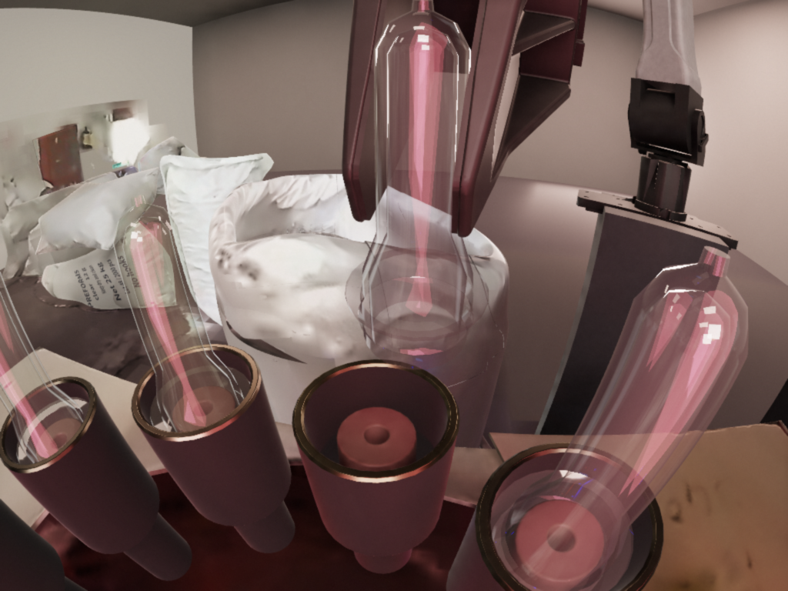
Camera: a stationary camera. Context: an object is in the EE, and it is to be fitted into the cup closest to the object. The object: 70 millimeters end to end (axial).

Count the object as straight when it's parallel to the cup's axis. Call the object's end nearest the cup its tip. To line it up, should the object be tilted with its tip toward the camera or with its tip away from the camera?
Tilt it 11° with its tip toward the camera.
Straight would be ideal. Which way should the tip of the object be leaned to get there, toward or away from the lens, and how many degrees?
Toward the lens, 11°
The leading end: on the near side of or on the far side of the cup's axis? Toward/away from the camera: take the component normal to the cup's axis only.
far side
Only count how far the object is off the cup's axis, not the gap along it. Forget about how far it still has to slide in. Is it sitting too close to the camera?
No
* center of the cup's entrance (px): [375, 409]
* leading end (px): [415, 329]
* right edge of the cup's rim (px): [448, 409]
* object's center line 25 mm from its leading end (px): [419, 240]
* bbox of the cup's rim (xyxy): [302, 364, 448, 469]
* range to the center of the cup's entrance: 8.4 cm
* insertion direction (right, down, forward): [0.00, 0.88, 0.47]
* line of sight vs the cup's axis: 44°
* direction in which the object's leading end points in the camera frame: [0.01, 0.77, 0.63]
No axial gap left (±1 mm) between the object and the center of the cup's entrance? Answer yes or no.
no
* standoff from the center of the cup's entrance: 12.7 mm
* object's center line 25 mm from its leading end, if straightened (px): [419, 230]
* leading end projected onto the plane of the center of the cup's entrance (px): [413, 369]
